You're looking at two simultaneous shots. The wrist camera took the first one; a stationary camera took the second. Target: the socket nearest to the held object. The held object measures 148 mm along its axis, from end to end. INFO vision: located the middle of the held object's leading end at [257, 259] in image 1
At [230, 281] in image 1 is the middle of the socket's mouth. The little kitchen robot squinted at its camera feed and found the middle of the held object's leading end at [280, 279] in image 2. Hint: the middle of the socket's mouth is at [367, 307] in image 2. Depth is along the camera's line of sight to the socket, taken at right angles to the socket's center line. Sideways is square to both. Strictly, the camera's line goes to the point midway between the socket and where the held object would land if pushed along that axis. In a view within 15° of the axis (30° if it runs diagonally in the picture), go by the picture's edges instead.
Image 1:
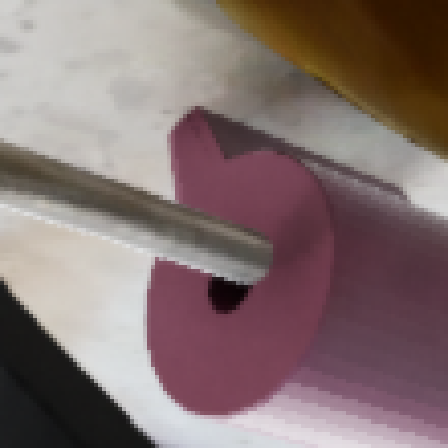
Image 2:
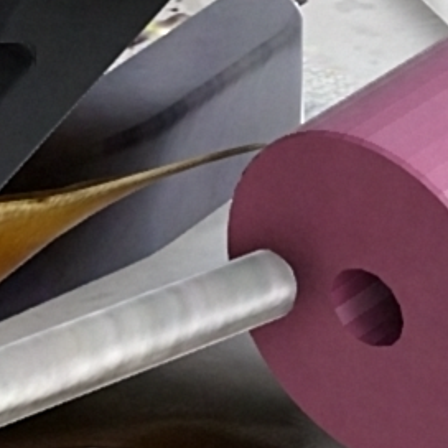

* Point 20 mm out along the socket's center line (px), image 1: [122, 245]
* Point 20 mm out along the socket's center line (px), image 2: [244, 390]
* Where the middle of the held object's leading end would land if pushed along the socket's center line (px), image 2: [301, 265]
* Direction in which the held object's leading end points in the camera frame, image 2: [0.77, -0.27, 0.57]

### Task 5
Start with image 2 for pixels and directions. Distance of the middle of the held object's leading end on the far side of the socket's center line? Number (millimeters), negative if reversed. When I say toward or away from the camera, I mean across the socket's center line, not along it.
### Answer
5.3
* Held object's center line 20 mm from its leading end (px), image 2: [135, 332]
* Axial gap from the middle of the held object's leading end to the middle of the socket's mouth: 3.5 mm

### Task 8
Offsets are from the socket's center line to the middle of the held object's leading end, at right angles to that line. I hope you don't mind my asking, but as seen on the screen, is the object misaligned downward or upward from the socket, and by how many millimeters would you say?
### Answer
Upward, 7.7 mm

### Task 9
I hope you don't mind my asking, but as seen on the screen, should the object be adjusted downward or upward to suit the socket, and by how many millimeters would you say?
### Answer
Downward, 7.7 mm

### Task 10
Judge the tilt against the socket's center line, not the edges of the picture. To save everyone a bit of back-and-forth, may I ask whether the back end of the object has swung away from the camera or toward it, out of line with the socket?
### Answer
Away

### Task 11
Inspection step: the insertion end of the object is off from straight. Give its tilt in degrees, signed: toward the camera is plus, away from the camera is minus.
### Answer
2.4°
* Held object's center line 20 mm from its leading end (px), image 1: [162, 223]
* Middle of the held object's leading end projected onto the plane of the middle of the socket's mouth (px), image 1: [275, 266]

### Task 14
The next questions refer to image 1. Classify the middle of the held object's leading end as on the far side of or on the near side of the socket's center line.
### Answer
Near side

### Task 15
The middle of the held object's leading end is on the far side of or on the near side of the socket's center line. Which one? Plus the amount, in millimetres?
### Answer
8.3 mm to the near side
